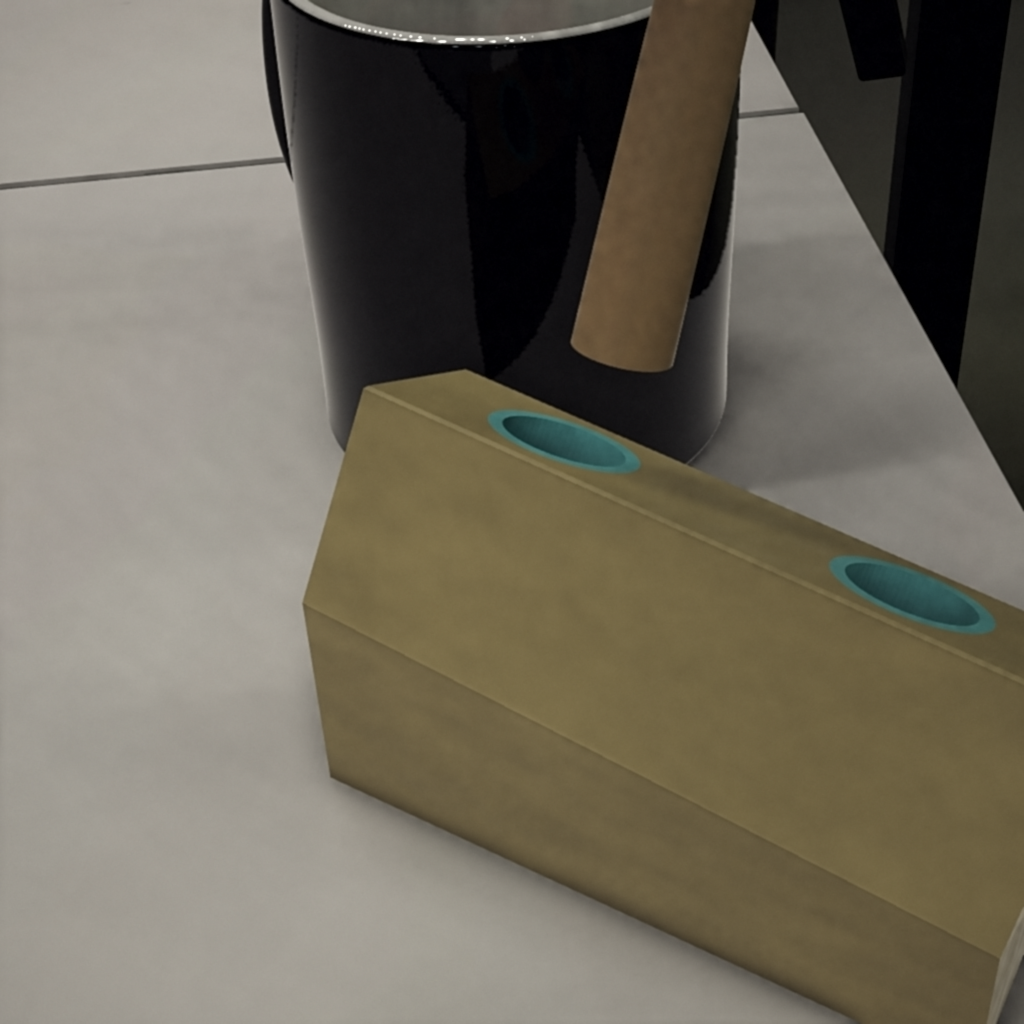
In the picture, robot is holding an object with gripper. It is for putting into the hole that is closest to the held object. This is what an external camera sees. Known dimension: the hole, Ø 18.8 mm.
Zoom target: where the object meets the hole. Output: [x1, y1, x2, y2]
[310, 0, 940, 630]
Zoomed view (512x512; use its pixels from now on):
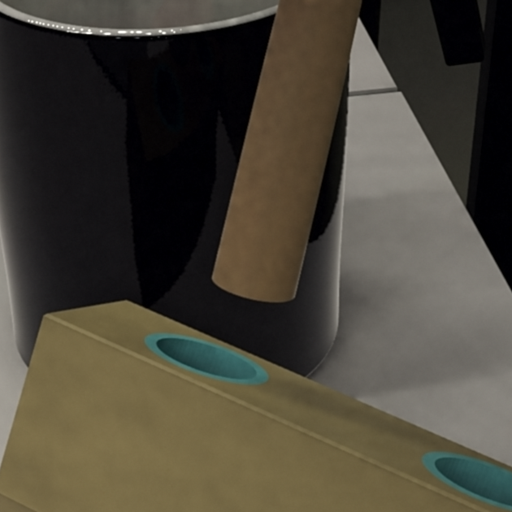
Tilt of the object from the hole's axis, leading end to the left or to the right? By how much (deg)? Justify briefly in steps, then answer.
Leading end at (253, 286)
30 mm back along its center line: (293, 116)
If it were straight, that would be at (309, 118)
The difference has a component of 15.4 px to the left
At about 6.03 px/mm, that's 15.4 / 6.03 = 2.6 mm
Its rear end leans asin(2.6 / 30) = 5° that way, so its leading end points to the right
Answer: right, 5 degrees
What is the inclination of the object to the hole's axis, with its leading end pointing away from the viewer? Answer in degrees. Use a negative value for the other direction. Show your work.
Leading end at (253, 286)
30 mm back along its center line: (293, 116)
If it were straight, that would be at (309, 118)
The difference has a component of 1.5 px toward the viewer
At about 0.52 px/mm, that's 1.5 / 0.52 = 2.9 mm
Its rear end leans asin(2.9 / 30) = 6° that way, so its leading end points away from the viewer
Answer: +6
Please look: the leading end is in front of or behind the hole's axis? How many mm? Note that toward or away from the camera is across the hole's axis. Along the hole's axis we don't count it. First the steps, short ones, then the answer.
Leading end at (253, 286), hole at (206, 358)
Gap along the axis ≈ 15.5 mm
Pushed straight in, it lands at (226, 368)
Its miss has a component of 3.7 px toward the viewer
Scale that way ≈ 1.45 px/mm
Offset = 3.7 / 1.45 = 2.6 mm
Answer: in front, 2.6 mm
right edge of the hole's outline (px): (256, 374)
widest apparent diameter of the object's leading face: 85 px
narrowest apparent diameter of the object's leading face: 25 px
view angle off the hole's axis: 75 degrees
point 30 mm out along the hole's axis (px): (258, 197)
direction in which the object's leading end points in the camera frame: [-0.20, 0.90, 0.39]
